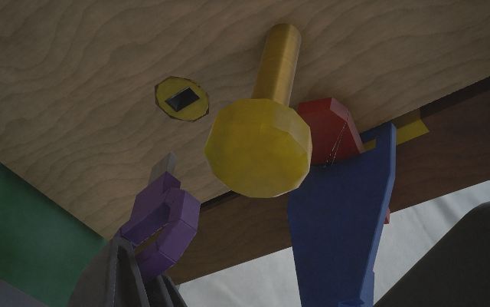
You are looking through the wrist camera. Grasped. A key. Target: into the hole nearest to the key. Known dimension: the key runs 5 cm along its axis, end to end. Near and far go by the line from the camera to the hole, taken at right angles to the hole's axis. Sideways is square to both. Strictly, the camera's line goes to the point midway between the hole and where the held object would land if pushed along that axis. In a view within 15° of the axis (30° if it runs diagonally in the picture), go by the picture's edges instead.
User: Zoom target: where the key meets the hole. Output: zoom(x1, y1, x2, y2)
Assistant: zoom(20, 30, 270, 280)
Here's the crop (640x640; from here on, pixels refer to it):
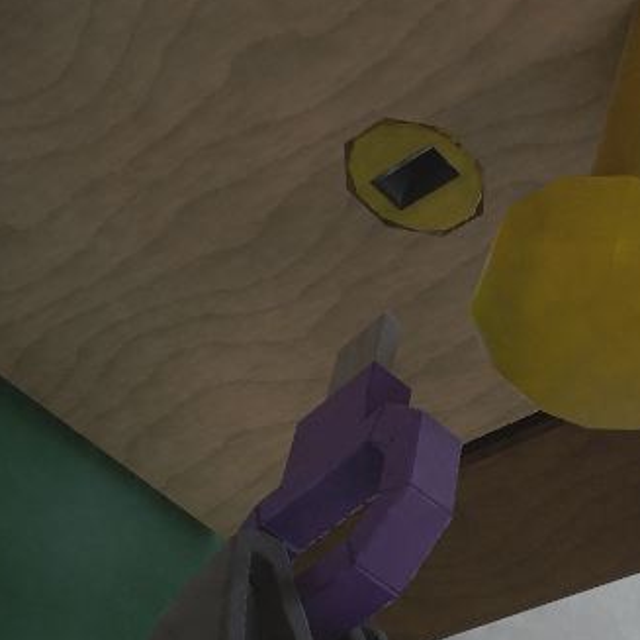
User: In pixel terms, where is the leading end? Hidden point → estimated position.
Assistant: (372, 328)
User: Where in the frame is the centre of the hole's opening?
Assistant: (414, 178)
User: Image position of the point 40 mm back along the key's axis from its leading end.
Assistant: (319, 559)
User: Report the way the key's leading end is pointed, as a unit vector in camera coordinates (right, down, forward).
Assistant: [0.02, -0.59, 0.81]
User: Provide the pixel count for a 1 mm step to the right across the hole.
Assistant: 7.6
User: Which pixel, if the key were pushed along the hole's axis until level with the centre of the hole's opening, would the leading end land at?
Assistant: (417, 218)
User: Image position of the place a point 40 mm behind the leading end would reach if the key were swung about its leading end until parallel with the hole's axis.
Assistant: (263, 594)
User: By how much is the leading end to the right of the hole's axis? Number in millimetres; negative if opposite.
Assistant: 2.4
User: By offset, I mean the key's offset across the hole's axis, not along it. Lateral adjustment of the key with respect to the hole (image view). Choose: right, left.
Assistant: Left
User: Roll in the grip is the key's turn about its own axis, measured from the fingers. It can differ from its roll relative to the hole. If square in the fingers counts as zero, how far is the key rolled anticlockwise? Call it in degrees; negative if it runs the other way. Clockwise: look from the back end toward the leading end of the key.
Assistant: -1
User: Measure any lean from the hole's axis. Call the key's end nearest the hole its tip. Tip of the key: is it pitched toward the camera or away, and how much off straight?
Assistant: Away, 13°
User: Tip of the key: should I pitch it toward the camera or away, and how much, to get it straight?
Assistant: Toward, 13°
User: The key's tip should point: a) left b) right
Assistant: b
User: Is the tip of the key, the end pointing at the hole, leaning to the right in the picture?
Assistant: No
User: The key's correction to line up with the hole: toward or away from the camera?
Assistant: Toward
